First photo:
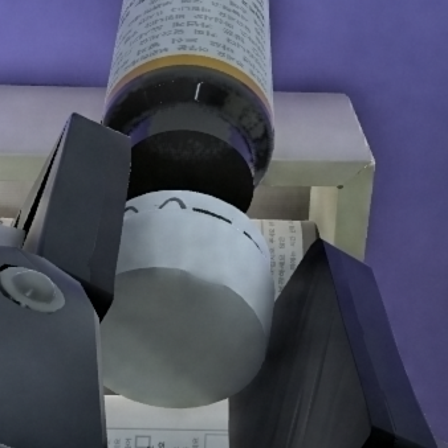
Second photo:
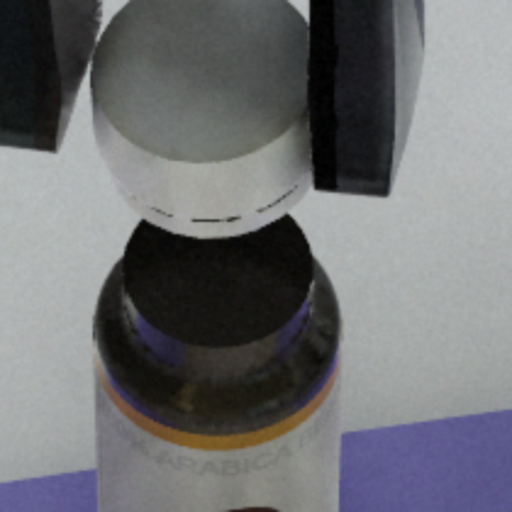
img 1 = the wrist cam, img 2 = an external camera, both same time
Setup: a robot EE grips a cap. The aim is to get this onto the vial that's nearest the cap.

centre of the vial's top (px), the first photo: (184, 187)
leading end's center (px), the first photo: (182, 259)
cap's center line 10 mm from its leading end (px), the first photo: (171, 319)
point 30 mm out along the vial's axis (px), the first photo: (173, 353)
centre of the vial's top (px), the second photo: (217, 266)
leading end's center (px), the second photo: (215, 145)
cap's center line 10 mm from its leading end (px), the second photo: (207, 87)
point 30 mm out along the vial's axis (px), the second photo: (217, 86)
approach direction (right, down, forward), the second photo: [-0.02, 0.56, 0.83]
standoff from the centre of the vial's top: 17 mm
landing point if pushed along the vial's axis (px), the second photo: (215, 246)
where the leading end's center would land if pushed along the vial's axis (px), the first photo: (187, 173)
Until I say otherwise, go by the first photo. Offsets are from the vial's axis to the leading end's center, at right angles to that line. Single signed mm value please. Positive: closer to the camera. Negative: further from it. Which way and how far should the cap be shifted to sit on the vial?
-2
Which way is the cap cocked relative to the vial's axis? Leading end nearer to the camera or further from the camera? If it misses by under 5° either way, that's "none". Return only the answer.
none
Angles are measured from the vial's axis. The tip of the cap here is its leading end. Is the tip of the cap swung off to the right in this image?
Yes.
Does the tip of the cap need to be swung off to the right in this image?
No.
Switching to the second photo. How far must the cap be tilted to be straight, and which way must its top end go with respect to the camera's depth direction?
2 degrees, top end away from the camera
